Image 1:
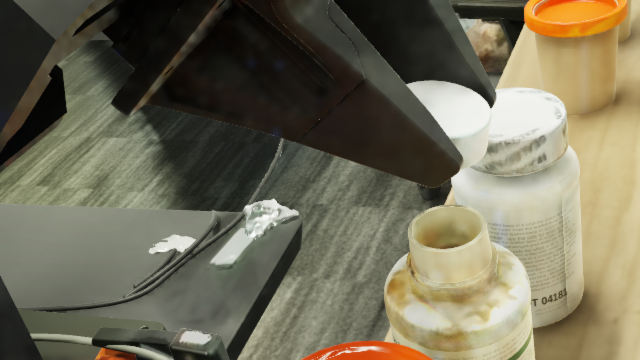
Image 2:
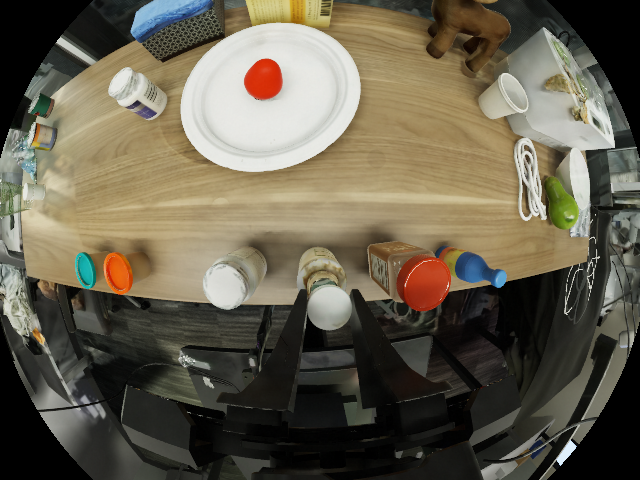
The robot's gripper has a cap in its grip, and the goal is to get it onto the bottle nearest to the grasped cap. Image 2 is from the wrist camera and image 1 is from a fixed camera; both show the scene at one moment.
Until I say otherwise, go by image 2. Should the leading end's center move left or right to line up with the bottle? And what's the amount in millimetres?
left, 0.3 mm

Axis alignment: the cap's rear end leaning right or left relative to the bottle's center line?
right

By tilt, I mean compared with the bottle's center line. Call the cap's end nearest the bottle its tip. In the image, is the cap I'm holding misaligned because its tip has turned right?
No

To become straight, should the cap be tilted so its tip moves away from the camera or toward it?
It should be tilted so its tip moves toward the camera.

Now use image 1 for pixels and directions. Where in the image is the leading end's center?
(433, 141)

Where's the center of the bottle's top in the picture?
(446, 226)

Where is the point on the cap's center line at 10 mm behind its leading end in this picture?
(438, 108)

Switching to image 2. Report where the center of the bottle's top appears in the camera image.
(324, 291)

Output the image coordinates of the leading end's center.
(328, 306)

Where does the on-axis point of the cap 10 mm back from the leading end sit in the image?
(329, 308)

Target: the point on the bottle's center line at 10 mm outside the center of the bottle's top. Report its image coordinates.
(325, 296)

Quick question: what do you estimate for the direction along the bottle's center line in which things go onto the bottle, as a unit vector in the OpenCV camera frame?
[-0.06, -0.11, 0.99]

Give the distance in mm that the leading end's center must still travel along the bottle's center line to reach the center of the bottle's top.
28.0 mm

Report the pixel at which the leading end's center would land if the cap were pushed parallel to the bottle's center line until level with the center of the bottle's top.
(324, 291)

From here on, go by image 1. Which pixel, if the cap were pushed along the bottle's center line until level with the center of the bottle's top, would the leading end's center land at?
(446, 227)

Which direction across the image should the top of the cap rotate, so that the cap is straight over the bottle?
Left

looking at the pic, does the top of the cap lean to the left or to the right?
right

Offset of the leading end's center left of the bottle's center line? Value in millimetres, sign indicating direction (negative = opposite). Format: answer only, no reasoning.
0.1

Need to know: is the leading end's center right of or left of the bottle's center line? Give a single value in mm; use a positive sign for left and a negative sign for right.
0.1
